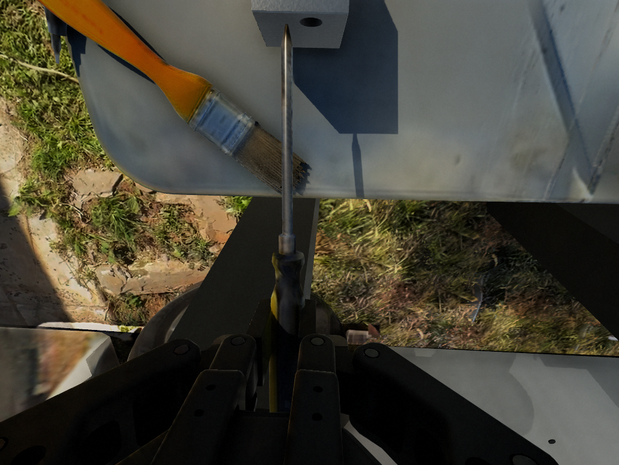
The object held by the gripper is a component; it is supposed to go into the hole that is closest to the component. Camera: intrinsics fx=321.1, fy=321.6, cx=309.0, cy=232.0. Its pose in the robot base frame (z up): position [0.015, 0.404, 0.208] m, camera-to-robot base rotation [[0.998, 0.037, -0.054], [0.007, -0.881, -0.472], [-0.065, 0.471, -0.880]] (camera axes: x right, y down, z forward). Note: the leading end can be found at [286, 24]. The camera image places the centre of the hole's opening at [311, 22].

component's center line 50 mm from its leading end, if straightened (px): [285, 155]
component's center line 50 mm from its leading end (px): [286, 155]
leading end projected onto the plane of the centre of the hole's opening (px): [286, 18]
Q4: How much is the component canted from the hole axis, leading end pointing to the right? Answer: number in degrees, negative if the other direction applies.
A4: -0.2
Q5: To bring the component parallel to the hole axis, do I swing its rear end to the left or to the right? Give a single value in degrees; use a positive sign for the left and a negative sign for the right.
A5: +0.2
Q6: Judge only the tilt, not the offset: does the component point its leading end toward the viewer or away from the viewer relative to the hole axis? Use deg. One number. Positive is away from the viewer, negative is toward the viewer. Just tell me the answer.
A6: +1.4
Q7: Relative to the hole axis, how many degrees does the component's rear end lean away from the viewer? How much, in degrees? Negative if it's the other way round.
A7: -1.4
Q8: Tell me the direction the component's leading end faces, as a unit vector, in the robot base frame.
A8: [-0.01, 0.96, -0.28]
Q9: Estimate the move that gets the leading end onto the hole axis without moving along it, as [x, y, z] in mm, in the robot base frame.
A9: [9.3, -0.9, -3.6]
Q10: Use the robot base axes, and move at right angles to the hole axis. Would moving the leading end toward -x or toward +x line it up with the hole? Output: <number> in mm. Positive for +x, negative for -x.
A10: +9.3
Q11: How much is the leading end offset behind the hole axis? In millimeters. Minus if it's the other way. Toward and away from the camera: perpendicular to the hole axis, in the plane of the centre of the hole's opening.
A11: -2.8
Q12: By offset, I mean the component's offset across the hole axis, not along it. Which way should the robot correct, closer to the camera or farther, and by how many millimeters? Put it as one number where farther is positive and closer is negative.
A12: +2.8 mm
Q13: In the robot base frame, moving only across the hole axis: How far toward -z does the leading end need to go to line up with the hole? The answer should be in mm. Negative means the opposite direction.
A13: +3.6
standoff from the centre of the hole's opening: 2.1 mm
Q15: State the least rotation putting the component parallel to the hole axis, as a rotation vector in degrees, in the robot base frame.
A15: [1, 0, 0]
